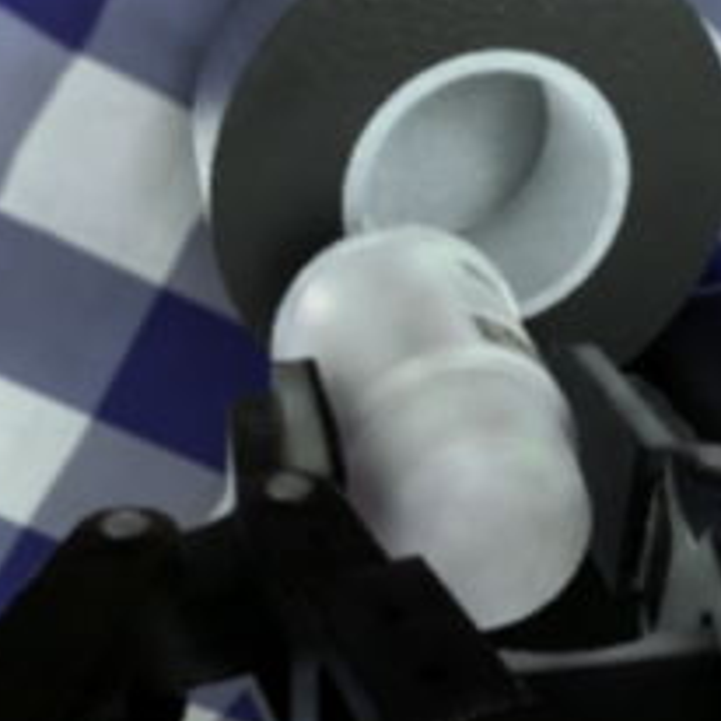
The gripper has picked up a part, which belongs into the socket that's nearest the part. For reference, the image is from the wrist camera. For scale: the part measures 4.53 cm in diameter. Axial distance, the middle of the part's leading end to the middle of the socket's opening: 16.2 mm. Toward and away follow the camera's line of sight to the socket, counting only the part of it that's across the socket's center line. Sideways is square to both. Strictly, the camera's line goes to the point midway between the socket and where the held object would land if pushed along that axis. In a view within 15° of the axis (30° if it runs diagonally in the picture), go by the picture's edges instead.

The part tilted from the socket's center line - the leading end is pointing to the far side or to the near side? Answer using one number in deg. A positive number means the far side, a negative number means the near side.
10

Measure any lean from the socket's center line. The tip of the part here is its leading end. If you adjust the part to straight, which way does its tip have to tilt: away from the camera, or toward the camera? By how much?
Toward the camera, 10 degrees

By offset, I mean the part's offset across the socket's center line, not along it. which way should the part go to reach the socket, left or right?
right
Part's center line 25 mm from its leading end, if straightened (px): (428, 424)
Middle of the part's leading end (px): (396, 345)
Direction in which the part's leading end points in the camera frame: [0.02, -0.34, 0.94]
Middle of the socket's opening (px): (490, 196)

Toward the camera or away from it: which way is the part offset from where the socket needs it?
Away
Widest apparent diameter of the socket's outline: 260 px
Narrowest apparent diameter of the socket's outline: 229 px
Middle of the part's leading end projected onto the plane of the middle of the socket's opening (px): (378, 302)
